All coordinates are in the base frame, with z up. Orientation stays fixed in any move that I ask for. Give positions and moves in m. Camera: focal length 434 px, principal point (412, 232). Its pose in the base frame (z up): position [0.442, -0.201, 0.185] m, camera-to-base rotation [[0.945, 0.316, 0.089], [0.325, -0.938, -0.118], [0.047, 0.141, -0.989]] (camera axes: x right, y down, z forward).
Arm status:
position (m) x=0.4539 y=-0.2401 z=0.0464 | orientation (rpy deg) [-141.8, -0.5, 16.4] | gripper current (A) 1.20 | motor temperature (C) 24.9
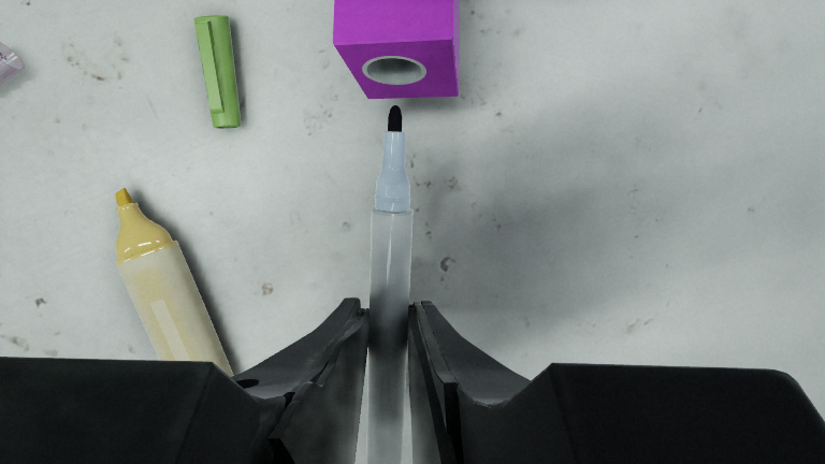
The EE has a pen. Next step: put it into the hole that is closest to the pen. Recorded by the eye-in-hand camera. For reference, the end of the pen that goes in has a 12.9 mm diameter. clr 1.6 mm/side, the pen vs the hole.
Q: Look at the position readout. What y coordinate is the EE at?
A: -0.2401 m
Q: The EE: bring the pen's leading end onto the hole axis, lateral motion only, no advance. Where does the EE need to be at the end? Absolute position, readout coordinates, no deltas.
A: x=0.4532 y=-0.2398 z=0.0487
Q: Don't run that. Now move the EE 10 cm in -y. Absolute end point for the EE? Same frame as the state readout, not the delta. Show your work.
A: Now at x=0.4539 y=-0.2401 z=0.0464
Move by x=0.0000 y=-0.1000 z=0.0000
x: 0.4539 + 0.0000 = 0.4539
y: -0.2401 - 0.1000 = -0.3401
z: 0.0464 + 0.0000 = 0.0464
So: x=0.4539 y=-0.3401 z=0.0464
